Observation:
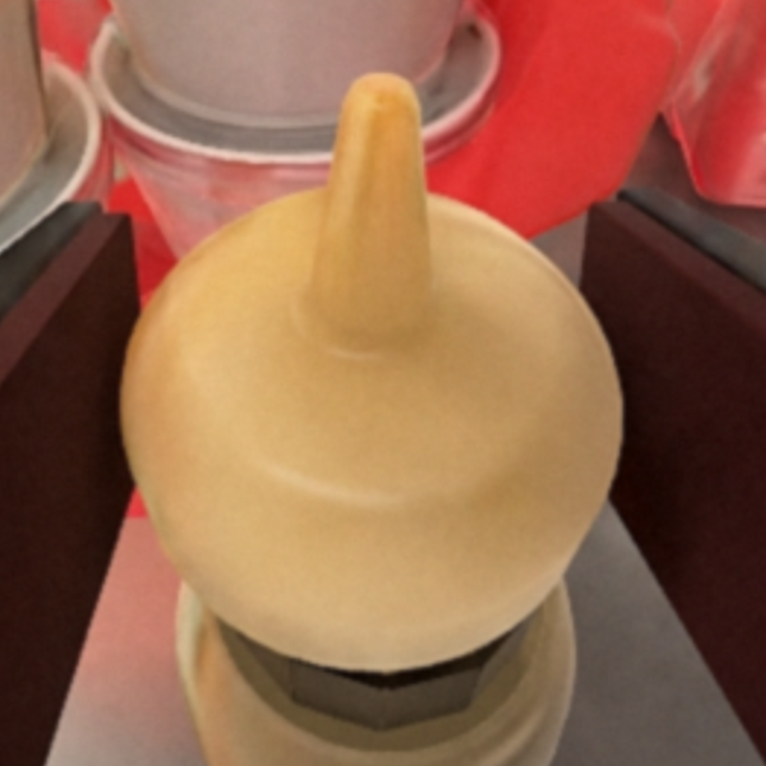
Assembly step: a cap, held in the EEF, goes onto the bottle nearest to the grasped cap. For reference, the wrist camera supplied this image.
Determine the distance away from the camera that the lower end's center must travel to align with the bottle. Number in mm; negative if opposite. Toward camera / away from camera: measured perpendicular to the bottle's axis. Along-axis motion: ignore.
0.4

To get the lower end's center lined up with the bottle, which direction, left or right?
right

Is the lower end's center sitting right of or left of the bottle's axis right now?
left

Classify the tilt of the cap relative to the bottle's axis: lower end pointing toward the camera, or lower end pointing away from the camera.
away

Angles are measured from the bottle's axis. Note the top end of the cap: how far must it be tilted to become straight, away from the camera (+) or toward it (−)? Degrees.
3.9°

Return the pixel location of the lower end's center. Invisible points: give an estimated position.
[361, 439]

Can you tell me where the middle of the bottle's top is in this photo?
[380, 510]

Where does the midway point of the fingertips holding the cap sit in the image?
[357, 322]

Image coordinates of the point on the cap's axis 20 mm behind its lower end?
[368, 312]

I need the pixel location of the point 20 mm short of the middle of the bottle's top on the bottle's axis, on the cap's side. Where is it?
[388, 402]

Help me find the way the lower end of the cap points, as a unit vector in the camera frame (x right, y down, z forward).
[0.04, 0.65, 0.75]

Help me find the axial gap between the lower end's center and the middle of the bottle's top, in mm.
14.0

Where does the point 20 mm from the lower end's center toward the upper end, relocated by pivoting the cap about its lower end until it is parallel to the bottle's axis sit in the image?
[367, 299]

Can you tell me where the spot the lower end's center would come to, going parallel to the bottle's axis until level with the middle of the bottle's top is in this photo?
[358, 510]
